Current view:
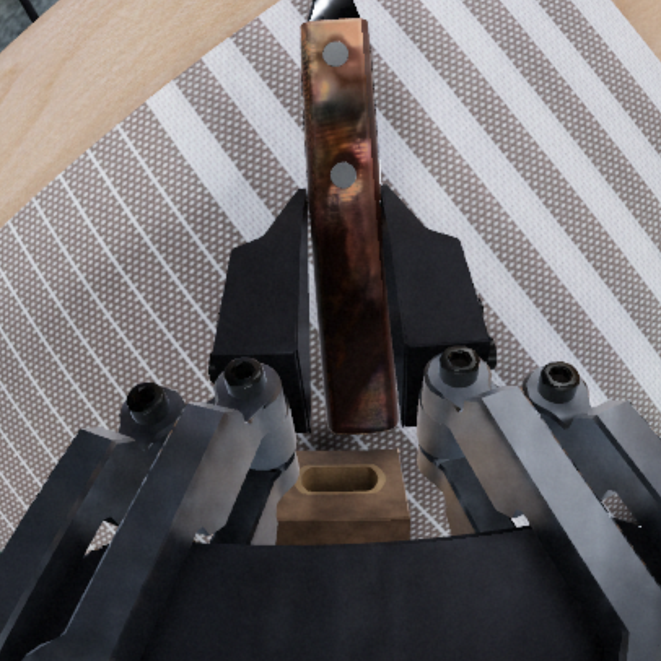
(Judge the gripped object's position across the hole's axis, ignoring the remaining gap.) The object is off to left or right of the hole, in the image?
Right
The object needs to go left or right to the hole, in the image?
Left
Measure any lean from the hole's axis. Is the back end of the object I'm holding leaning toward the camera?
No.
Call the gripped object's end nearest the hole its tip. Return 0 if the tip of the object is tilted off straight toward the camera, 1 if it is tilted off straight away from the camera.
0
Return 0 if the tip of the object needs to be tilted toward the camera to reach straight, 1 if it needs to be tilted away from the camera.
1
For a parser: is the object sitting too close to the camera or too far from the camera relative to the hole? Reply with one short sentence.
It is too far from the camera.
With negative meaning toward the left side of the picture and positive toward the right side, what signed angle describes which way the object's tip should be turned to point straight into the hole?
-3°
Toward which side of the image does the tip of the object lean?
Right
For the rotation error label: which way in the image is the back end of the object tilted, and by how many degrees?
Left, 3°
